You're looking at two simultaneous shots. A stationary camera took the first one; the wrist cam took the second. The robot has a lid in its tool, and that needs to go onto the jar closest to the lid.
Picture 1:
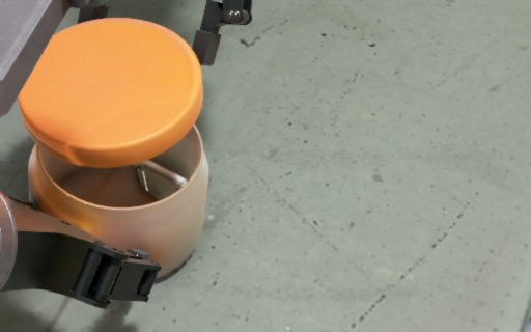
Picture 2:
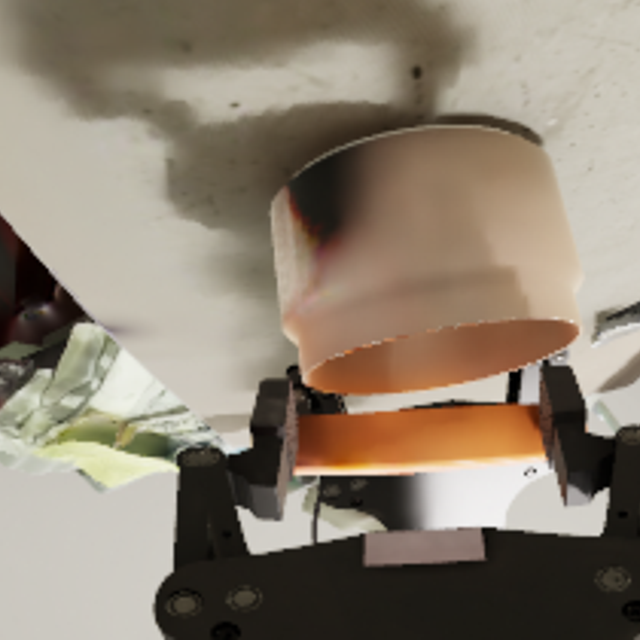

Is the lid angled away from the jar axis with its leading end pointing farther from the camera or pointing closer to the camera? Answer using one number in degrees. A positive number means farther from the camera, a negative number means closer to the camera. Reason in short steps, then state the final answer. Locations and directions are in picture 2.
If it were straight, the lid would be seen about 81° from end-on
It's seen about 86° from end-on
Its rear end leans 86 - 81 = 5° farther from the camera, so its leading end points closer to the camera
So: -5
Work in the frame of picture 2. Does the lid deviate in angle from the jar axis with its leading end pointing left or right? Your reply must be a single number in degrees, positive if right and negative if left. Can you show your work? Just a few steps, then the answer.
Leading end at (418, 422)
10 mm back along its center line: (420, 457)
If it were straight, that would be at (424, 456)
The difference has a component of 4.2 px left
At about 3.74 px/mm, that's 4.2 / 3.74 = 1.1 mm
Its rear end leans asin(1.1 / 10) = 6° that way, so its leading end points right
So: 6
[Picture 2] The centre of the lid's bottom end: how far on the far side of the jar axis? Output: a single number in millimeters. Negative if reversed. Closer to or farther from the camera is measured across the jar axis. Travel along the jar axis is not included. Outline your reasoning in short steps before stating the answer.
Picture 2: leading end at (418, 422), jar at (444, 361)
Picture 1: leading end at (112, 98), jar at (120, 146)
Let g be the gap along the axis, d the offset away from picture 2's camera, and s the offset to the right in picture 2
s ≈ -10.3 mm
In picture 2 it looks 15.7 mm out along the axis: 0.98 g + 0.21 d = 15.7
In picture 1 it looks 24.0 mm out along the axis: 0.68 g - 0.68 d - 0.27 s = 24.0
Solving: g = 18.7 mm, d = -12.5 mm
So: -12.5
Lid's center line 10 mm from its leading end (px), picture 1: (109, 83)
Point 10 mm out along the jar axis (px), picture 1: (120, 133)
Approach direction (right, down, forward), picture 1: [-0.12, 0.67, 0.73]
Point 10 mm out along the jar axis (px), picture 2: (450, 393)
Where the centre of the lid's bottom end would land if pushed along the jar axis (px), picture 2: (407, 359)
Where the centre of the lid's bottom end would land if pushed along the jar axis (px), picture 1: (111, 124)
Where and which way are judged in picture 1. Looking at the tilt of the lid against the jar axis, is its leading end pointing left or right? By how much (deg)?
8° right
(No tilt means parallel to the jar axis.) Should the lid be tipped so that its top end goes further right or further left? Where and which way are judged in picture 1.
right
